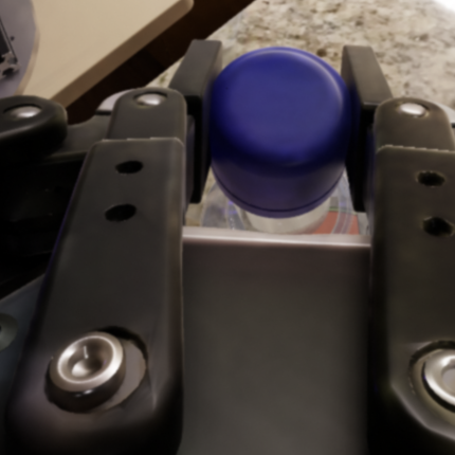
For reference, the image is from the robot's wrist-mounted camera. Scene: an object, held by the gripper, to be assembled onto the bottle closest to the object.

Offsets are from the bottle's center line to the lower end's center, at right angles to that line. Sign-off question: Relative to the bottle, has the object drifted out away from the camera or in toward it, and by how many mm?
Out away from the camera, 2 mm

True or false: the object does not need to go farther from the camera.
True

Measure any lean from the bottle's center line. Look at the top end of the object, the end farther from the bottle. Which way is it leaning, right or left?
Right

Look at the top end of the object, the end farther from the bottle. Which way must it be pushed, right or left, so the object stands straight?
Left

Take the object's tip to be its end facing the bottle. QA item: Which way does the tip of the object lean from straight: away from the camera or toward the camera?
The tip leans 3° away from the camera.

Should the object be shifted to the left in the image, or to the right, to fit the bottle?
It should be shifted to the left.

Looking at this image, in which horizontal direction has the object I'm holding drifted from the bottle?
To the right.
